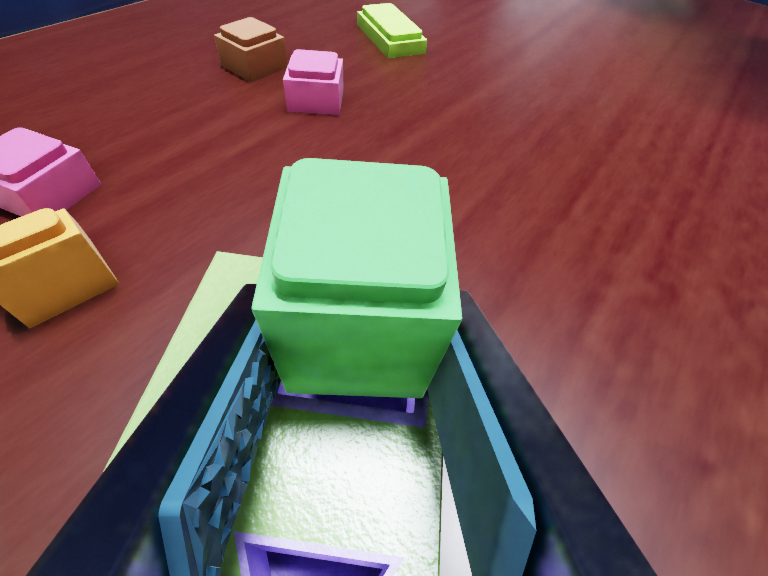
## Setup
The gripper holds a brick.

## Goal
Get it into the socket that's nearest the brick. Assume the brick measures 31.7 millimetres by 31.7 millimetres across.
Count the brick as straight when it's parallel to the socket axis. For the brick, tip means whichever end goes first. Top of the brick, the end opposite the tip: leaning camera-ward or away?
Camera-ward

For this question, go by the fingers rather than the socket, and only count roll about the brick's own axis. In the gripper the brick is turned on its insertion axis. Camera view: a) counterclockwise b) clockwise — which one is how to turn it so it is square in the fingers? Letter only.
a

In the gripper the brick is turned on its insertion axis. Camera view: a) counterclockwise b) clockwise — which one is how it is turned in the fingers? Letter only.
b

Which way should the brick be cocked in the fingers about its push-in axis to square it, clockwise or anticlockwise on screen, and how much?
anticlockwise, 2°

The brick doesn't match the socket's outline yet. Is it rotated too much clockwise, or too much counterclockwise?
It's rotated too much counterclockwise.

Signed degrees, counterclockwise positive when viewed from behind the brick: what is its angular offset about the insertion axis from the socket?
+6

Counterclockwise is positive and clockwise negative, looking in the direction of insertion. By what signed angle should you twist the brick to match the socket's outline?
-6°

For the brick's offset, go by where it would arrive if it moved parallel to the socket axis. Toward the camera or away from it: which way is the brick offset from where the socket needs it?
Away

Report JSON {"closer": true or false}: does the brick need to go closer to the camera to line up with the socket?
{"closer": true}

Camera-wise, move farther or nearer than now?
Nearer
